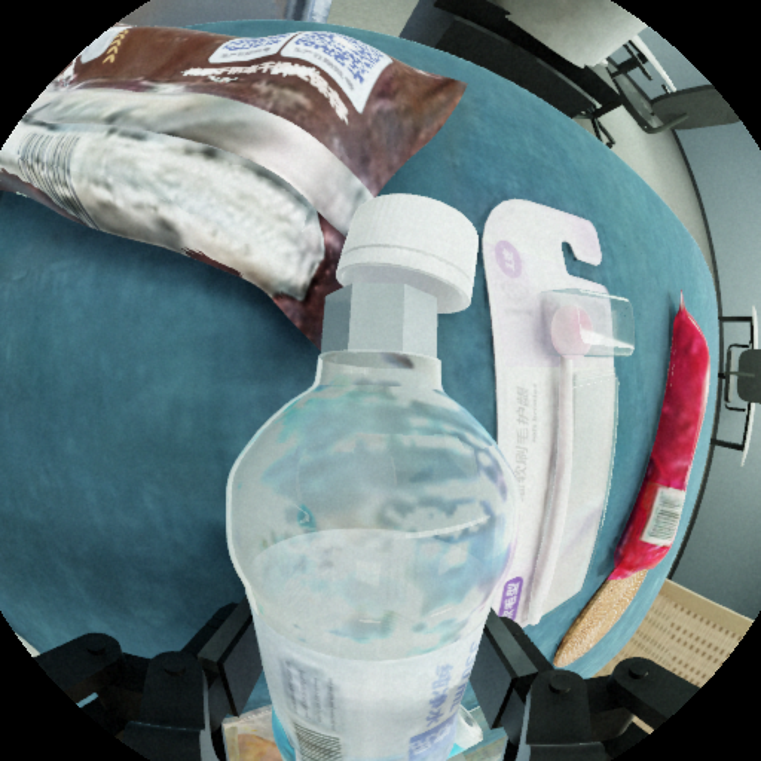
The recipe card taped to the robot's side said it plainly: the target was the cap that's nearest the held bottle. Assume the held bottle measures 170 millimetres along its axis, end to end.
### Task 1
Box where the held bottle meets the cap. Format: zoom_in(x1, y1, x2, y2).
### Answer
zoom_in(110, 260, 560, 710)
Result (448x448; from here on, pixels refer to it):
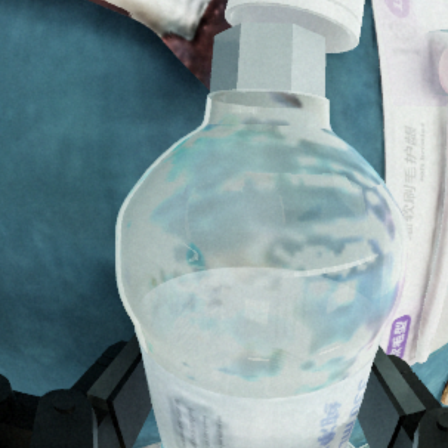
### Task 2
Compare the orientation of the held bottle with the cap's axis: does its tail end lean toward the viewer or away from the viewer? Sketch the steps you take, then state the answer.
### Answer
If it were straight, the held bottle would be seen about 75° from end-on
It's seen about 71° from end-on
Its tail end leans 75 - 71 = 4° toward the viewer, so its leading end points away from the viewer
So: Toward
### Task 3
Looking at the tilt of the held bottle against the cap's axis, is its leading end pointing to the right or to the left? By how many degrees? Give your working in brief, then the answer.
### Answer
Leading end at (270,42)
50 mm back along its center line: (260,268)
If it were straight, that would be at (223,257)
The difference has a component of 38.2 px to the right
At about 4.43 px/mm, that's 38.2 / 4.43 = 8.6 mm
Its tail end leans asin(8.6 / 50) = 10° that way, so its leading end points to the left
So: Left, 10°
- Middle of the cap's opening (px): (290,31)
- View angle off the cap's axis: 72°
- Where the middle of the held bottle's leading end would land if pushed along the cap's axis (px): (274,28)
